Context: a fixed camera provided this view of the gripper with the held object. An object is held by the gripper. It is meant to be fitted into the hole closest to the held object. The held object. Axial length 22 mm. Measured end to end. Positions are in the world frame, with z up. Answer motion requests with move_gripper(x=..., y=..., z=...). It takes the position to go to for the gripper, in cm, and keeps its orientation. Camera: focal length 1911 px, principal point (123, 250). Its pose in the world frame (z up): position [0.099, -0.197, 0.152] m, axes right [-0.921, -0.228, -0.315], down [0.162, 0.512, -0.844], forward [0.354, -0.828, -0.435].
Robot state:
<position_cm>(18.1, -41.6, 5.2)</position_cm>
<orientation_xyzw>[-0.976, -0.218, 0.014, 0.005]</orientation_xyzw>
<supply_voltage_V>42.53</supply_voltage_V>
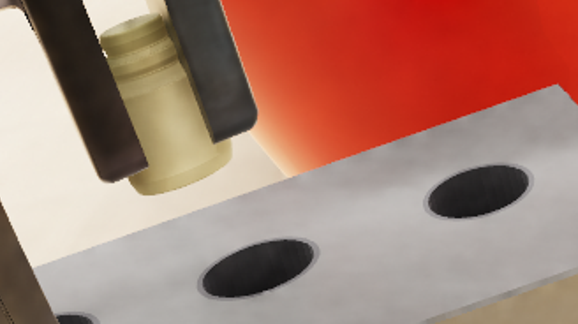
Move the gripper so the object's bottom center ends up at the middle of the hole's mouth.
move_gripper(x=17.4, y=-41.1, z=3.9)
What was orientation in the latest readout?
[-0.976, -0.218, 0.014, 0.005]
